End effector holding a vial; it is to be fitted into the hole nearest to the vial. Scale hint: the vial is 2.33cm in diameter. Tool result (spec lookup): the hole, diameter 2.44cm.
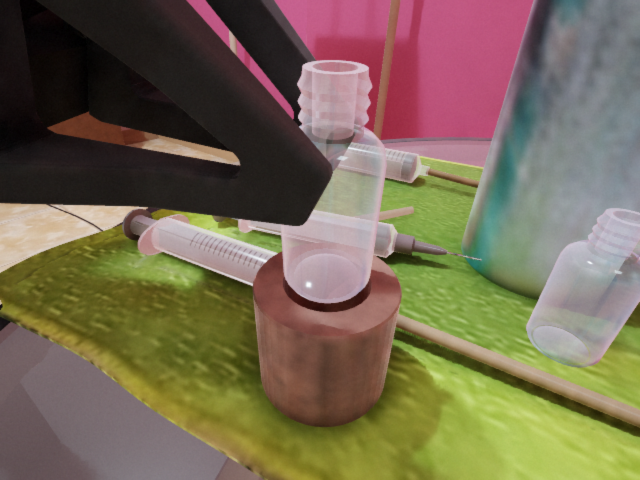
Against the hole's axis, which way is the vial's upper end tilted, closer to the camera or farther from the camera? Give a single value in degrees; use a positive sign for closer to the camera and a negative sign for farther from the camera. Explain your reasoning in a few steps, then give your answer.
If it were straight, the vial would be seen about 53° from end-on
It's seen about 46° from end-on
Its upper end leans 53 - 46 = 7° closer to the camera, so its bottom points farther from the camera
=> +7
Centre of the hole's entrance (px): (327, 281)
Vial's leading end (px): (326, 274)
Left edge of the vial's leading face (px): (285, 272)
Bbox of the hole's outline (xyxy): [282, 256, 371, 311]
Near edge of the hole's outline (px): (325, 312)
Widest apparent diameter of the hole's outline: 89 px
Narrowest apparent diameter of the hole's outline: 56 px
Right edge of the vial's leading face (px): (367, 276)
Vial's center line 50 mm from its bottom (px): (334, 78)
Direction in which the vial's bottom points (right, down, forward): [-0.02, 0.79, 0.62]
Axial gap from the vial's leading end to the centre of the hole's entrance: 1.6 mm
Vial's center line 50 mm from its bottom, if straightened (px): (336, 73)
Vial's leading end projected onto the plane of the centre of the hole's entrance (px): (326, 279)
